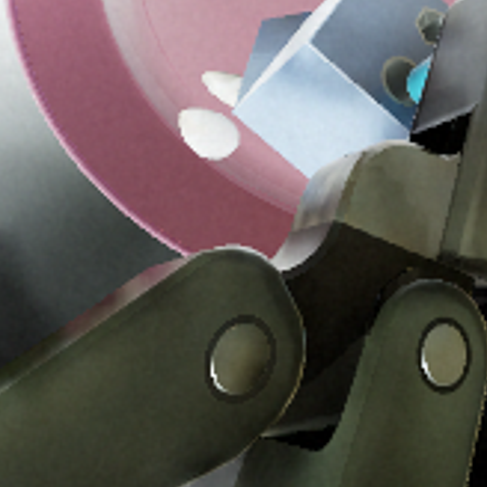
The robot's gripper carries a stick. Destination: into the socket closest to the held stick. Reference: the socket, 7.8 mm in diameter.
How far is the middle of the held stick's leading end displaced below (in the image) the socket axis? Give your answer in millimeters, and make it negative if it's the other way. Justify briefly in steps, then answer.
Leading end at [422, 87], socket at [403, 80]
Gap along the axis ≈ 3.7 mm
Pushed straight in, it lands at [411, 95]
Its miss has a component of 16.9 px toward the bottom of the picture
Scale that way ≈ 5.66 px/mm
Offset = 16.9 / 5.66 = 3.0 mm
So: 3.0
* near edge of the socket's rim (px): [389, 90]
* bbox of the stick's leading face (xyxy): [404, 67, 439, 108]
